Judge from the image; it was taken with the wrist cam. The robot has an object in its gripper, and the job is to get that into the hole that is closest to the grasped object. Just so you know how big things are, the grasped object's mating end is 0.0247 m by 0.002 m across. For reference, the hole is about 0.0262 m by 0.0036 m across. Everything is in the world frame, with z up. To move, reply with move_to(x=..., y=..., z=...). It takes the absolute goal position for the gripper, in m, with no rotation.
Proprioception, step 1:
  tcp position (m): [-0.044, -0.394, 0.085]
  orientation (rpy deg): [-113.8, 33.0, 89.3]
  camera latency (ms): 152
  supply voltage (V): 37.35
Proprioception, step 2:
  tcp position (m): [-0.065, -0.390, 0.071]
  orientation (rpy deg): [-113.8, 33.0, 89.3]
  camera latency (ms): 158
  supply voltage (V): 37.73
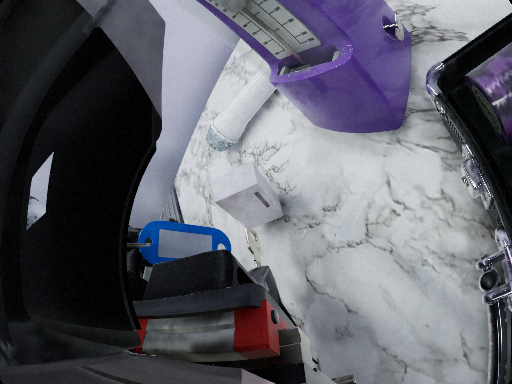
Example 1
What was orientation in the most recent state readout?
[-113.8, 33.0, 89.3]
